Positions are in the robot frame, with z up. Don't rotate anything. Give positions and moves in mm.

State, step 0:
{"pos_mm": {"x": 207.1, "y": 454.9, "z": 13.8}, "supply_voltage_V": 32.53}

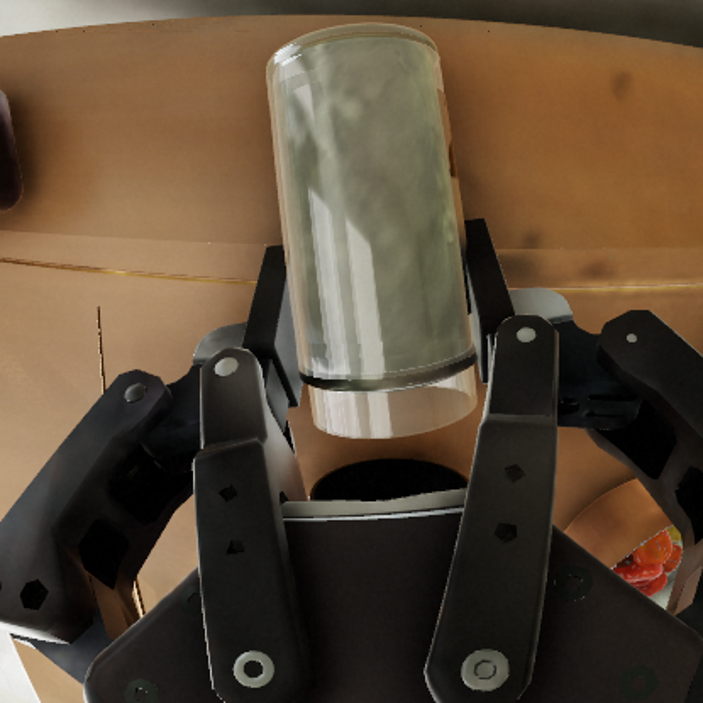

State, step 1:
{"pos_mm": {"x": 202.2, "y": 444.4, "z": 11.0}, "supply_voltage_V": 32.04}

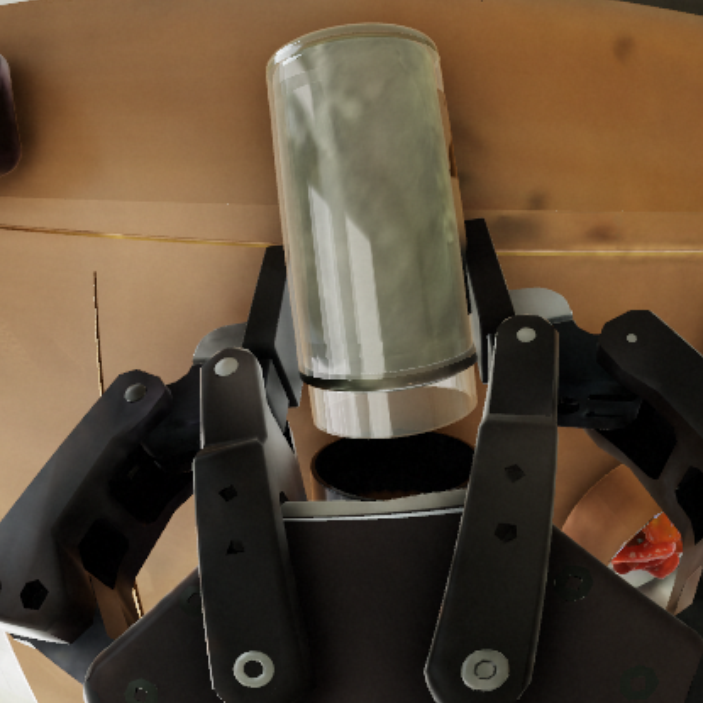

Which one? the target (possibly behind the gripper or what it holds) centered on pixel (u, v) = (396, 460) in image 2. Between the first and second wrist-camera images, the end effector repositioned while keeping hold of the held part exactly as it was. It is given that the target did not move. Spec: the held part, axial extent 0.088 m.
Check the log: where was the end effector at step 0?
{"x": 207.1, "y": 454.9, "z": 13.8}
